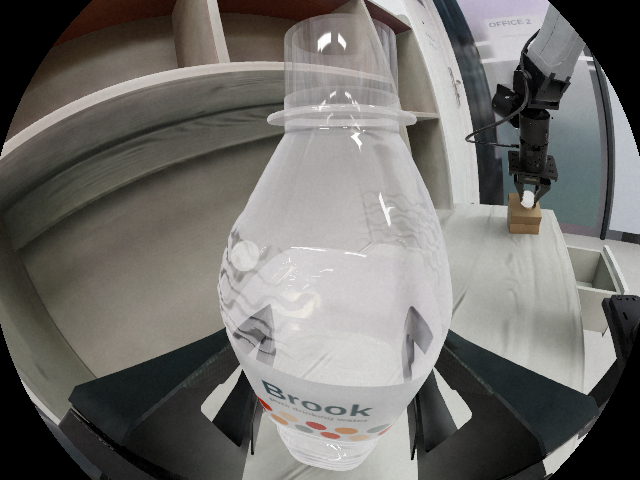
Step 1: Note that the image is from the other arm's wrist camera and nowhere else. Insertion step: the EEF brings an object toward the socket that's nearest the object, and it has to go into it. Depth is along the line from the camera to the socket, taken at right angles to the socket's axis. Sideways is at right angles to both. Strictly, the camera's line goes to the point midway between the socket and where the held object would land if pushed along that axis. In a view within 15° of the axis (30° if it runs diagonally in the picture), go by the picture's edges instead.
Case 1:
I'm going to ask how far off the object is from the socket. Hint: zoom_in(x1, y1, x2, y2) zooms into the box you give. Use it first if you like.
zoom_in(490, 170, 590, 270)
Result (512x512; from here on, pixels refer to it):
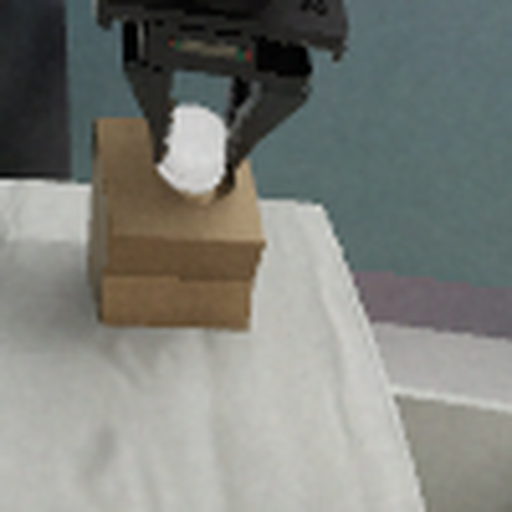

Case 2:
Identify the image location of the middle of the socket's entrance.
(199, 171)

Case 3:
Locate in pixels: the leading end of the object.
(189, 164)

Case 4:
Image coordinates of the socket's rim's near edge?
(193, 200)

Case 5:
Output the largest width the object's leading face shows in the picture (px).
70 px

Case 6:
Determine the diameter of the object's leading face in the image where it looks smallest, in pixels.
52 px

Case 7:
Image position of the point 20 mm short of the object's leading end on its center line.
(195, 130)

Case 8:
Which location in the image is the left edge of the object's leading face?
(156, 154)

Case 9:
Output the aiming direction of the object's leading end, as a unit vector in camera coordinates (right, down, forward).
[0.49, 0.58, 0.65]

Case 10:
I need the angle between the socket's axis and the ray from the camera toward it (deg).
46 degrees

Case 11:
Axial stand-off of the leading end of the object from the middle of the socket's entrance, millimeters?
Unclear at this size: probably 0 to 58 mm. A closer look would help.

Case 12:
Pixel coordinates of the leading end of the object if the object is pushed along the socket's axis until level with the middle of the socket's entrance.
(185, 184)

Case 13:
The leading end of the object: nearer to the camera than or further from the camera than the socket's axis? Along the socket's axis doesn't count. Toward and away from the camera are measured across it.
Nearer

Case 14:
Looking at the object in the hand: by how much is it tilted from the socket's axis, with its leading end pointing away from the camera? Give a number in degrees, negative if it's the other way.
0
